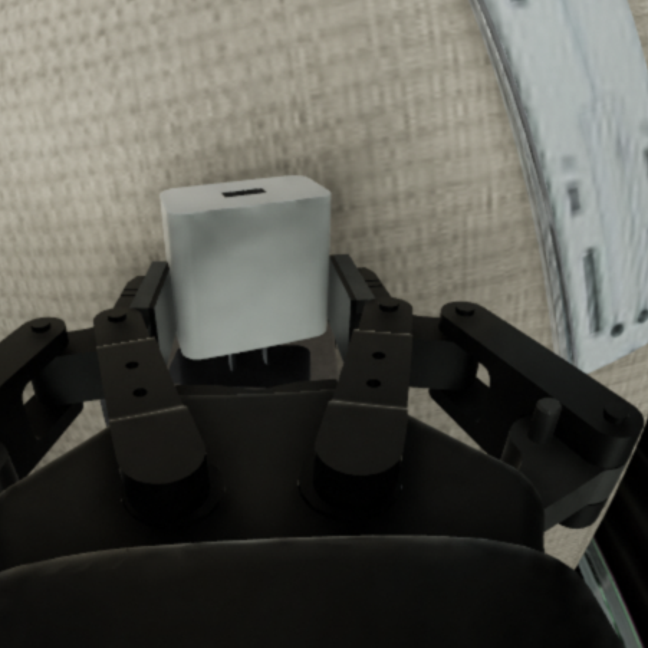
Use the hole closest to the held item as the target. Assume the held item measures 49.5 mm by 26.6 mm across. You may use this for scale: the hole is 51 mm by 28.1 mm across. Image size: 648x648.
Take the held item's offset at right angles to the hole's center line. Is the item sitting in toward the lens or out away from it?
in

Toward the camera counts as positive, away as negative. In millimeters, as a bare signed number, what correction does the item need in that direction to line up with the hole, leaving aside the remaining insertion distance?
-2

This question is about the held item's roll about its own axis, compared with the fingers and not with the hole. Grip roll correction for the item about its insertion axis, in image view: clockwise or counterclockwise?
clockwise

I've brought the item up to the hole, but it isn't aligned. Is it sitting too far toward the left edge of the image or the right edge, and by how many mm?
The right edge, 4 mm

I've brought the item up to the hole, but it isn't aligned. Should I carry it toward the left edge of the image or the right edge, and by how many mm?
The left edge, 4 mm

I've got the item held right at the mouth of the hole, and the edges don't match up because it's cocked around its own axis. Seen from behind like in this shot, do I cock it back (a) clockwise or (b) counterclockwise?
a

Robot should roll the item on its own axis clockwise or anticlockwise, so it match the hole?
clockwise

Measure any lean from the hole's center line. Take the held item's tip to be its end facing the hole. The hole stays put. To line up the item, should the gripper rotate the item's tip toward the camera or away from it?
Rotate the tip 4° toward the camera.

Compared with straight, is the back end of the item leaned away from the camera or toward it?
Toward the camera
